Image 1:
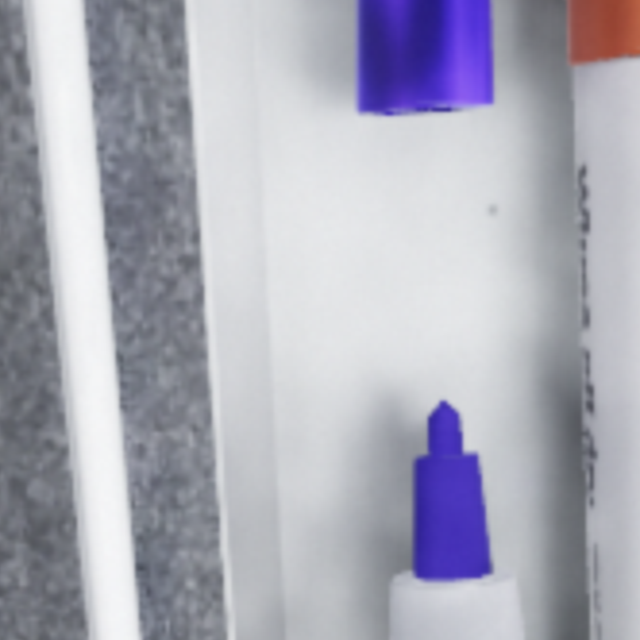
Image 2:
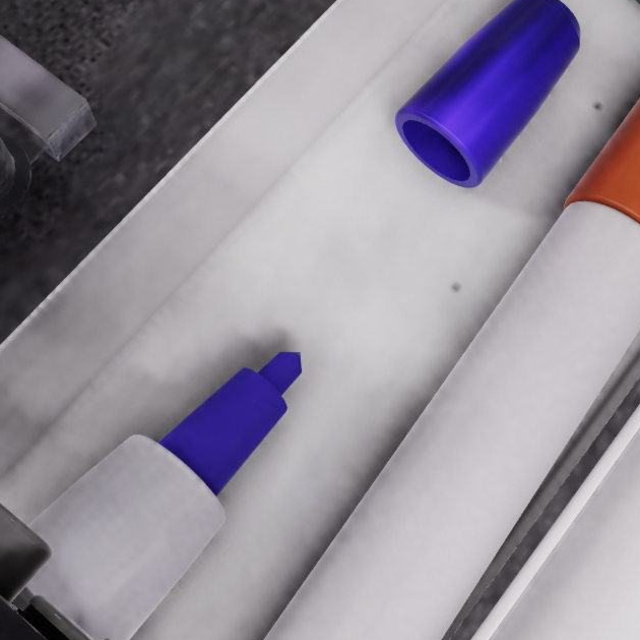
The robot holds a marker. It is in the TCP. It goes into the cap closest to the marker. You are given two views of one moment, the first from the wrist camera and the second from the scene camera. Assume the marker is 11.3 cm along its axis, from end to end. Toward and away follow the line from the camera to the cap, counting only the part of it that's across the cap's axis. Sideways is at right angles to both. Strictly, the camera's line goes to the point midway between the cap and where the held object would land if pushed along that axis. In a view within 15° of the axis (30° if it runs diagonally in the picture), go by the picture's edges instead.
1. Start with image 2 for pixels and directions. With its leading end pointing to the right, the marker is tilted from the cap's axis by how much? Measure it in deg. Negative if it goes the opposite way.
3.2
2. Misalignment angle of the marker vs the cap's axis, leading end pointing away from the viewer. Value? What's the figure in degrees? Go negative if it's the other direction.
8.1
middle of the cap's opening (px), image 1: (424, 111)
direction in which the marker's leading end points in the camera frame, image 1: [-0.08, -0.98, -0.16]
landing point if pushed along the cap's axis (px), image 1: (440, 111)
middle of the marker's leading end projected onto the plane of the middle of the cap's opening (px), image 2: (454, 173)
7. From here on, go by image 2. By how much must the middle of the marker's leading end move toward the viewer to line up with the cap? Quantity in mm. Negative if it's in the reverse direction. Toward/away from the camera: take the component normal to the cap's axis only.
2
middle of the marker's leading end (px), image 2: (300, 352)
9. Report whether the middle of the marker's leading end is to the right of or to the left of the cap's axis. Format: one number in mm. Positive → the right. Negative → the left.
4
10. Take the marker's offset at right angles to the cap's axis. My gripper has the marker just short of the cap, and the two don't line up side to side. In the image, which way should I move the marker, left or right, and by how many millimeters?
Left, 4 mm
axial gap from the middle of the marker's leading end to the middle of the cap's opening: 33 mm
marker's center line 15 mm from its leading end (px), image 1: (449, 519)
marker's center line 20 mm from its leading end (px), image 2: (192, 464)
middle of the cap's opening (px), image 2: (436, 151)
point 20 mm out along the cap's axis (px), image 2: (344, 256)
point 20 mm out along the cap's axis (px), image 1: (426, 293)
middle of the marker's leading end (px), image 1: (443, 398)
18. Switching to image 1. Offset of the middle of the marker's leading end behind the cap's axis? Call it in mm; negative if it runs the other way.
4
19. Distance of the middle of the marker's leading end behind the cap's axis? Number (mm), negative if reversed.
4
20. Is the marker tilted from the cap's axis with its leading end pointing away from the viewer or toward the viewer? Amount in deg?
8.3° away
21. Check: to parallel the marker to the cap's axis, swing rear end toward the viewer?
no
